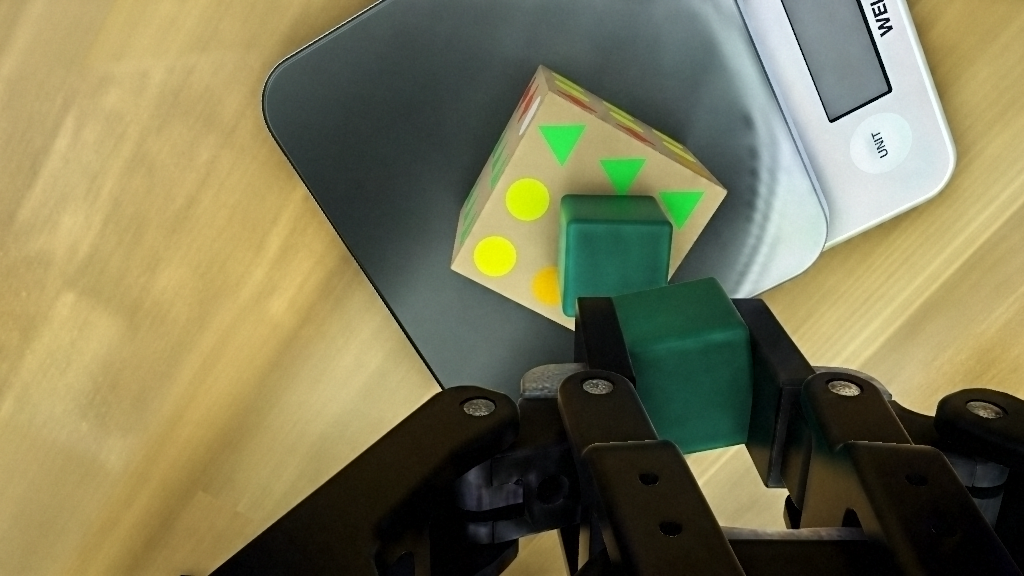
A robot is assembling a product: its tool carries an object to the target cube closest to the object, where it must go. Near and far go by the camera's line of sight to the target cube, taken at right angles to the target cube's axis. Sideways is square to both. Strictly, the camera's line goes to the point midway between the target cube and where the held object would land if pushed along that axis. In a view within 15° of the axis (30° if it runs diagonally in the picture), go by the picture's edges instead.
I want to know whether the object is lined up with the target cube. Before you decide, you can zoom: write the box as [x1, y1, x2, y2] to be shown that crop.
[530, 140, 810, 420]
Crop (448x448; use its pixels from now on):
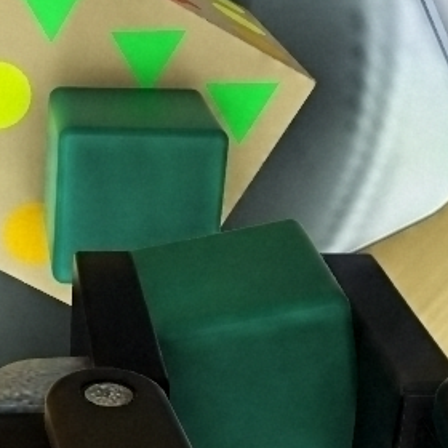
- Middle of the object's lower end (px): (215, 317)
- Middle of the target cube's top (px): (140, 212)
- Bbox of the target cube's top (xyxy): [53, 131, 231, 289]
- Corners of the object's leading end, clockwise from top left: (104, 251), (298, 211), (322, 380), (137, 416)
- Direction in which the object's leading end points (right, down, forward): [0.01, -0.39, 0.92]
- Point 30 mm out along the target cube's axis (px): (169, 295)
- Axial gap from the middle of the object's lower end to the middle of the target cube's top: 26.8 mm
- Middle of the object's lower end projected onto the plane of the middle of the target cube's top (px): (183, 240)
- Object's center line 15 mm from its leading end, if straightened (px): (238, 370)
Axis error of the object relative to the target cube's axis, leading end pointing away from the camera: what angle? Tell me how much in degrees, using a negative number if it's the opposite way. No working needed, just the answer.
0
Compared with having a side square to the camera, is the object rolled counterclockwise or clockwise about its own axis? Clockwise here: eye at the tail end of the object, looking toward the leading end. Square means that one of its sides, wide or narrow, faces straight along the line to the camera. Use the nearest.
Clockwise
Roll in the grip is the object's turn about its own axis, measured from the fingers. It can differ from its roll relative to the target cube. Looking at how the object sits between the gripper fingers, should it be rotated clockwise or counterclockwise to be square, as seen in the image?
Clockwise
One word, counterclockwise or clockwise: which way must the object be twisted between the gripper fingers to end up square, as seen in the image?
clockwise
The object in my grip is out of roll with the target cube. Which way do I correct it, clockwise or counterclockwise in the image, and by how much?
Clockwise, by 14°.
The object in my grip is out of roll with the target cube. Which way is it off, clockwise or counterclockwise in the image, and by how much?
Counterclockwise, by 14°.
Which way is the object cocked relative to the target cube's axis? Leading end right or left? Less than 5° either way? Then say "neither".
neither
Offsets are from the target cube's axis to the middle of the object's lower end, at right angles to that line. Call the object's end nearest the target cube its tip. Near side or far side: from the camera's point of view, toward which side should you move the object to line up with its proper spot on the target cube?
Near side
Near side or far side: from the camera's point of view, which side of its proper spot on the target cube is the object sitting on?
Far side
